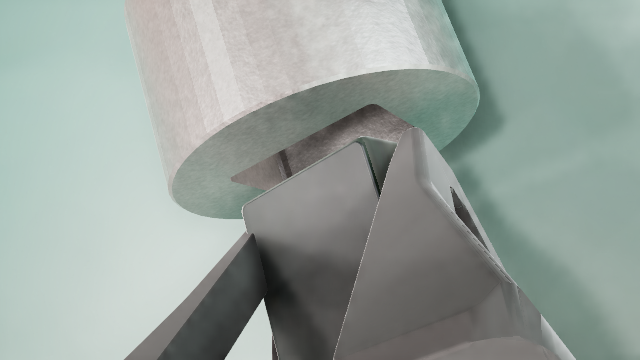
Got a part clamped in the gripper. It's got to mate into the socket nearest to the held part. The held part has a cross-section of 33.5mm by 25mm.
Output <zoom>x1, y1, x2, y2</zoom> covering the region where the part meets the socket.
<zoom>160, 0, 490, 330</zoom>
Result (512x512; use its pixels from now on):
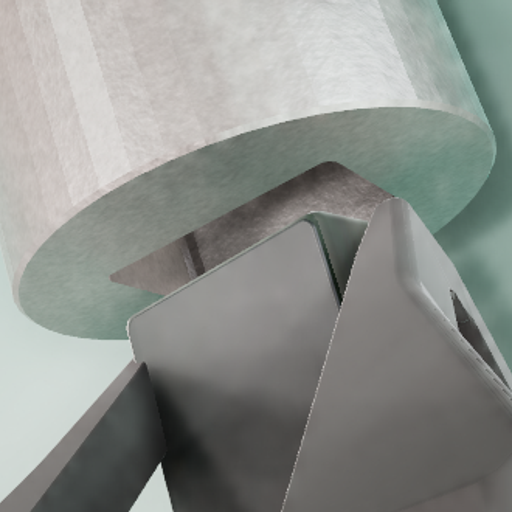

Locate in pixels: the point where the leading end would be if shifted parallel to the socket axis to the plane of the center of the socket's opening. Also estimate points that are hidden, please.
(259,233)

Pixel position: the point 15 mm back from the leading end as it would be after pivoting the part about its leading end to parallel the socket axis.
(309,380)

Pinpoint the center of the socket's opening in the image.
(260,240)

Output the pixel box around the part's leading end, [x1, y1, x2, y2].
[118, 203, 426, 327]

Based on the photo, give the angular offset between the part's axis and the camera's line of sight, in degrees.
71 degrees

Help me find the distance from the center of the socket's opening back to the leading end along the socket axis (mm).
5.7 mm

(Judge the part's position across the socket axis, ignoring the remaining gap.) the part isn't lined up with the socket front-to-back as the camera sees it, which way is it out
forward, toward the camera

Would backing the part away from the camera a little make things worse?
No

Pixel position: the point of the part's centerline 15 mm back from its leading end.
(305,381)

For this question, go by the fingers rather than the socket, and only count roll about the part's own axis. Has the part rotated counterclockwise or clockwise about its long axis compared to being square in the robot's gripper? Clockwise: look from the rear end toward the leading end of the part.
counterclockwise

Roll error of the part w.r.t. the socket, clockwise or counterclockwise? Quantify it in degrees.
counterclockwise, 12 degrees

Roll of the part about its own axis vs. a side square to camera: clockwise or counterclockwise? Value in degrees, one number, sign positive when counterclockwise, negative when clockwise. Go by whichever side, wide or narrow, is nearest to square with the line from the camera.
35

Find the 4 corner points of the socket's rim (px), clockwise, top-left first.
(102,279), (330,158), (409,205), (204,306)

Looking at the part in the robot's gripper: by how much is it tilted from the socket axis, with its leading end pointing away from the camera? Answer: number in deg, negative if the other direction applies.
0

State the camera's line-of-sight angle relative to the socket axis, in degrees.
69 degrees

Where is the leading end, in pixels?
(272,273)

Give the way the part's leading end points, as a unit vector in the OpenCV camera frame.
[-0.27, -0.91, 0.32]

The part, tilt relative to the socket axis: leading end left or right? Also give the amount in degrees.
right, 2 degrees
